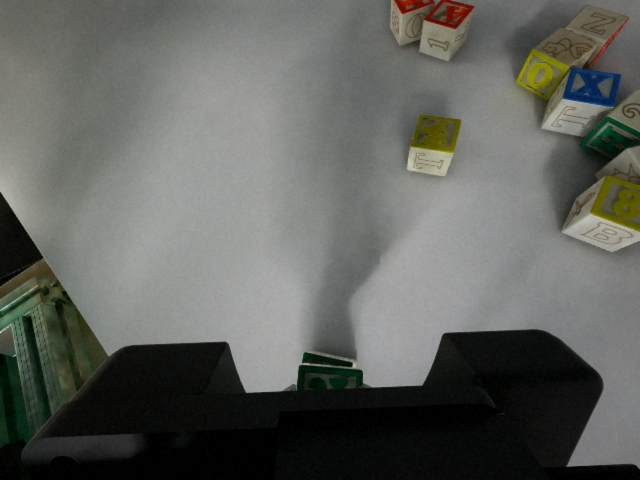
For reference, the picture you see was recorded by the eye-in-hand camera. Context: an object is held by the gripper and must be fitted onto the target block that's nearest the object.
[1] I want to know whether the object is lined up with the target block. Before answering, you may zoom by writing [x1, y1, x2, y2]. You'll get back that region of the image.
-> [270, 330, 420, 480]
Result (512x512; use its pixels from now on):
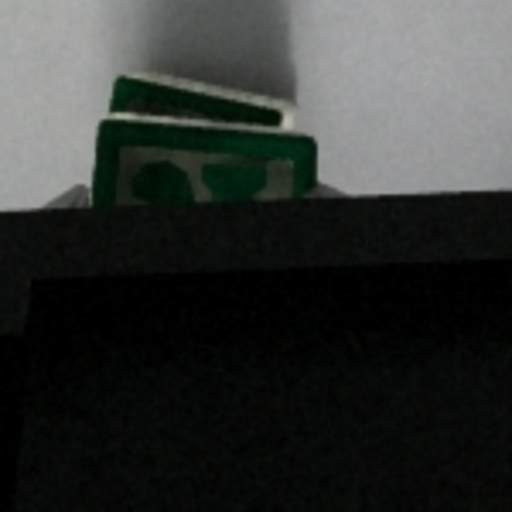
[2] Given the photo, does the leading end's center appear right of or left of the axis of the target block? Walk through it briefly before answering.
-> Leading end at [194, 222], target block at [181, 186]
Gap along the axis ≈ 5.2 mm
Pushed straight on, it lands at [199, 217]
Its miss has a component of 18.1 px right
Scale that way ≈ 6.0 px/mm
Offset = 18.1 / 6.0 = 3.0 mm
Answer: right
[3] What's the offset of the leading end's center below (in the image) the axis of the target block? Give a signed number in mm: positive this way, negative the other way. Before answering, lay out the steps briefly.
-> Leading end at [194, 222], target block at [181, 186]
Gap along the axis ≈ 5.2 mm
Pushed straight on, it lands at [199, 217]
Its miss has a component of 30.7 px down in the image
Scale that way ≈ 6.8 px/mm
Offset = 30.7 / 6.8 = 4.5 mm
Answer: 4.5
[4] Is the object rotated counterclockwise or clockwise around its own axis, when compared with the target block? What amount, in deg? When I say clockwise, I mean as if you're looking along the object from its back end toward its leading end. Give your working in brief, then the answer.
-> Across its leading end, its midline runs from [99, 213] to [290, 231]
Matched to the target block, that would run from [101, 202] to [289, 243]
So it's rolled about 6° counterclockwise
Answer: counterclockwise, 6°
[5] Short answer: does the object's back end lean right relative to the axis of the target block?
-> yes
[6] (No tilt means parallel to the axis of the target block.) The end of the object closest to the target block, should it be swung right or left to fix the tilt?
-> It should be swung right.
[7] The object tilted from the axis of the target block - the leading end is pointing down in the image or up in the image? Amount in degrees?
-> down, 1°
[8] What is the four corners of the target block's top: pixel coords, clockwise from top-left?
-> [113, 73], [285, 110], [256, 312], [76, 264]
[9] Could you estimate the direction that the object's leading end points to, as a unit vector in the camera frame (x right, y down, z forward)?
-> [0.00, 0.37, 0.93]
